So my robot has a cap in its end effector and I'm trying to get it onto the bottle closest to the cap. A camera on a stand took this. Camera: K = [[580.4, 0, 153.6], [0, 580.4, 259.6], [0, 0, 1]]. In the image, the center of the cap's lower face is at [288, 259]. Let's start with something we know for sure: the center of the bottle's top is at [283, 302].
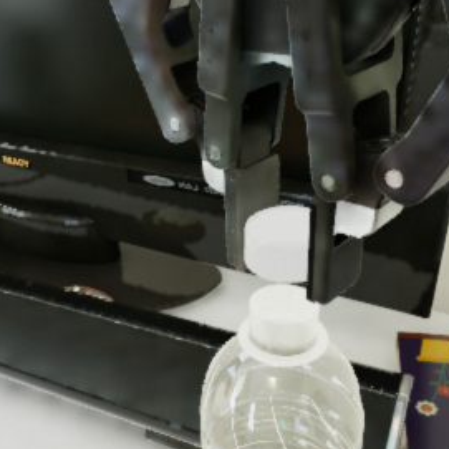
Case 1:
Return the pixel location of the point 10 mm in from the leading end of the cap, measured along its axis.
[288, 233]
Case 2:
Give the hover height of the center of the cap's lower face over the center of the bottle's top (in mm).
17 mm
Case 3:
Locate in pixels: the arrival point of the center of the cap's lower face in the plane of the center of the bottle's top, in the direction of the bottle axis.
[286, 299]
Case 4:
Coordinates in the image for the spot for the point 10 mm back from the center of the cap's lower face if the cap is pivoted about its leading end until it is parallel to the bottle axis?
[289, 233]
